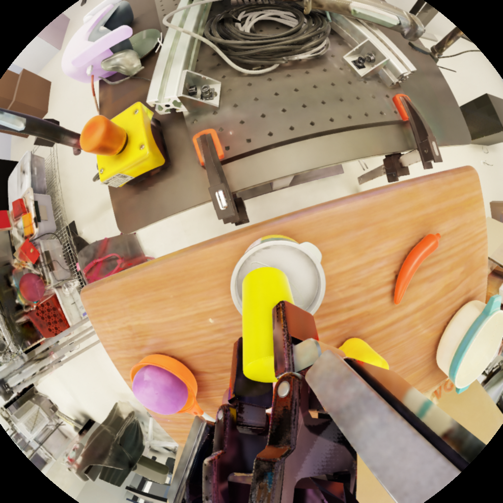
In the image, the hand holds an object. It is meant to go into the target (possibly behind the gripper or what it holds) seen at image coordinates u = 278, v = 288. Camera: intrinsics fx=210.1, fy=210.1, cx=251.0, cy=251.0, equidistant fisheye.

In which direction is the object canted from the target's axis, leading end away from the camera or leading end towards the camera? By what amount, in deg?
Towards, 24°

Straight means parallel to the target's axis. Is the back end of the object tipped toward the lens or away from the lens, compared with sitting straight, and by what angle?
Away from the lens, 24°

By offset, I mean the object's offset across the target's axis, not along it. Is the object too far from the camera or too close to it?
Too close to the camera, by 5.7 mm.

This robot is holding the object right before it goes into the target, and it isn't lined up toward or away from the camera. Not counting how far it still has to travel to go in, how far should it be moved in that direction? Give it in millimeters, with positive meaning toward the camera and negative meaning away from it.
-5.7 mm

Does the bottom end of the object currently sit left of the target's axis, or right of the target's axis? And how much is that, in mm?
Left, 8.5 mm

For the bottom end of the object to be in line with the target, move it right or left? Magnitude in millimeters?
Right, 8.5 mm

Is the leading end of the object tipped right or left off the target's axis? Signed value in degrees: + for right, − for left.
-3

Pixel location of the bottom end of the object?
[265, 285]

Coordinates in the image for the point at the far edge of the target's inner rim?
[281, 326]

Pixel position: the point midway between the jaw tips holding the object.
[271, 328]

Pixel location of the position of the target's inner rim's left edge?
[235, 292]

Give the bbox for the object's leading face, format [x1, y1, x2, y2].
[242, 266, 288, 301]

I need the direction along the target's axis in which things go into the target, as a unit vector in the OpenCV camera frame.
[0.07, -0.16, 0.99]

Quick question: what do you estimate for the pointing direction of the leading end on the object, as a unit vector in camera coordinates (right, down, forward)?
[-0.03, -0.54, 0.84]

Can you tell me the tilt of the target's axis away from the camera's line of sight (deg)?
19°

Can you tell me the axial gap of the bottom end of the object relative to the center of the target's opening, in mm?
6.8 mm

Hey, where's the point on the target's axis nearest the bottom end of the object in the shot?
[279, 292]

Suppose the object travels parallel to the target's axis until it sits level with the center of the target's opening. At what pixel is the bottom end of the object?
[265, 281]
